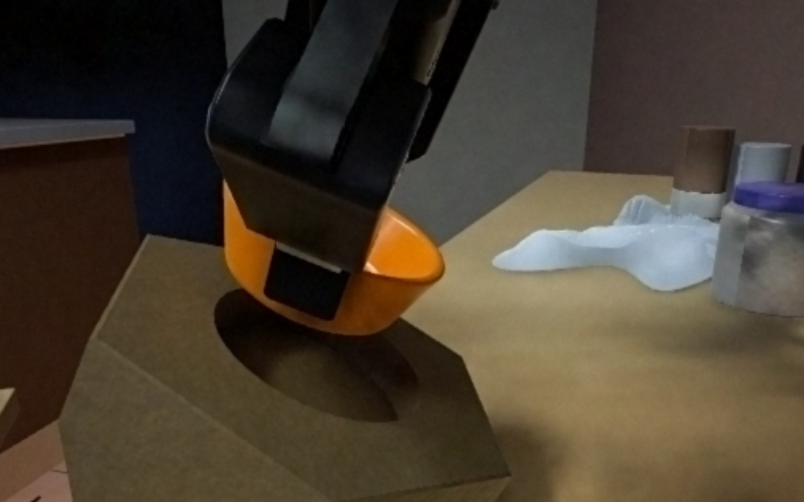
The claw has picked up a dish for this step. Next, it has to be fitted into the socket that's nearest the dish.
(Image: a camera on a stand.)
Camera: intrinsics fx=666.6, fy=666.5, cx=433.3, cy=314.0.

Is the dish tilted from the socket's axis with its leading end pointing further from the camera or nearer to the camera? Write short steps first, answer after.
Leading end at [311, 286]
10 mm back along its center line: [321, 262]
If it were straight, that would be at [323, 262]
The difference has a component of 0.5 px nearer to the camera
At about 0.99 px/mm, that's 0.5 / 0.99 = 0.5 mm
Its back end leans asin(0.5 / 10) = 3° that way, so its leading end points further from the camera
Answer: Further

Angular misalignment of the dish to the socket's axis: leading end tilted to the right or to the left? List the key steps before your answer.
Leading end at [311, 286]
10 mm back along its center line: [321, 262]
If it were straight, that would be at [323, 262]
The difference has a component of 1.1 px to the left
At about 2.98 px/mm, that's 1.1 / 2.98 = 0.4 mm
Its back end leans asin(0.4 / 10) = 2° that way, so its leading end points to the right
Answer: Right

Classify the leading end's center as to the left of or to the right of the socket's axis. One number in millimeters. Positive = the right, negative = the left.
-13.1

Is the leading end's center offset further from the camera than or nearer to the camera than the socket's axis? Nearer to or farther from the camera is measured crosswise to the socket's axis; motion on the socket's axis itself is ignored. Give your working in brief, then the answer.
Leading end at [311, 286], socket at [323, 348]
Gap along the axis ≈ 10.6 mm
Pushed straight in, it lands at [298, 311]
Its miss has a component of 22.4 px further from the camera
Scale that way ≈ 1.26 px/mm
Offset = 22.4 / 1.26 = 17.8 mm
Answer: Further
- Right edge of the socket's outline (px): [421, 396]
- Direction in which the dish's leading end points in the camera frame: [-0.44, 0.81, 0.38]
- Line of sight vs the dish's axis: 65°
